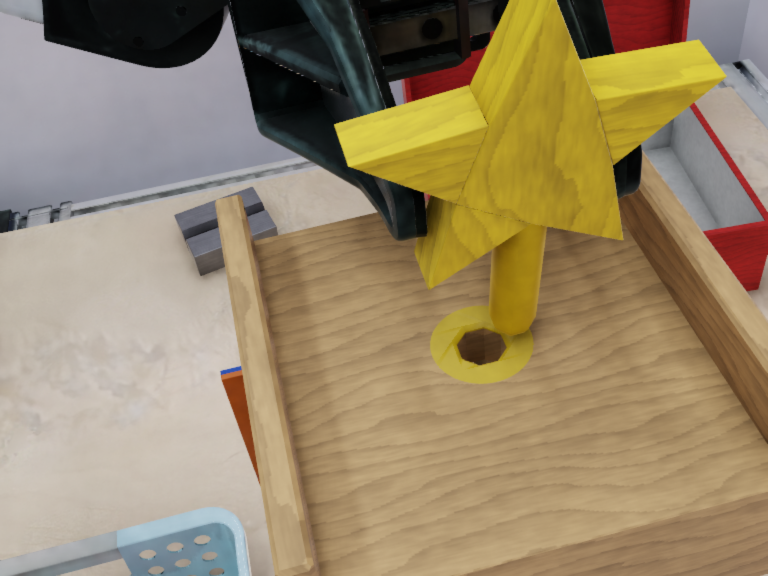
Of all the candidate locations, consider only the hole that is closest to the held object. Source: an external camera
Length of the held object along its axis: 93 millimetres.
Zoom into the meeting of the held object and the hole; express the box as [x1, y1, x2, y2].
[430, 210, 620, 400]
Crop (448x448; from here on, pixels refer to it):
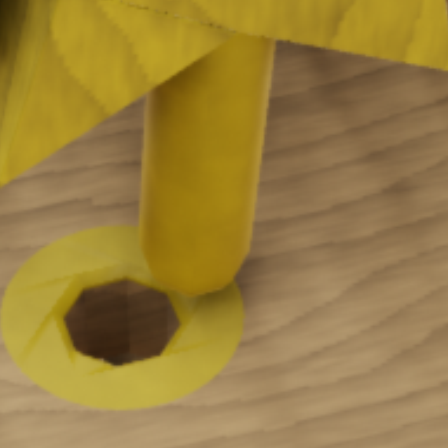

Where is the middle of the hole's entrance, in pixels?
[121, 313]

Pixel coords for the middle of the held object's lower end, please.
[192, 263]

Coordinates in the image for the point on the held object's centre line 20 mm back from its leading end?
[203, 139]

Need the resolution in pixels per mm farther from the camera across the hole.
7.7

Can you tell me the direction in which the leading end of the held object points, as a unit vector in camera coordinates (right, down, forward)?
[0.06, 0.59, 0.80]

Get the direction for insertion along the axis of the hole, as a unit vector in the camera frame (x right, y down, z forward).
[0.10, 0.70, 0.71]

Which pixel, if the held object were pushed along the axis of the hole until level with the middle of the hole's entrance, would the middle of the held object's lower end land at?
[192, 285]

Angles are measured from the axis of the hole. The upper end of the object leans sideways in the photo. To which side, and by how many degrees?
Right, 3°

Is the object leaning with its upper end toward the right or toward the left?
Its upper end is leaning toward the right.

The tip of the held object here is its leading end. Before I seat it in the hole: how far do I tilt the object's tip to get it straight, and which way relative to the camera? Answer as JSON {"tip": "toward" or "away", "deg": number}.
{"tip": "toward", "deg": 8}

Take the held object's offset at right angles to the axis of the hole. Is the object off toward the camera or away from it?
away
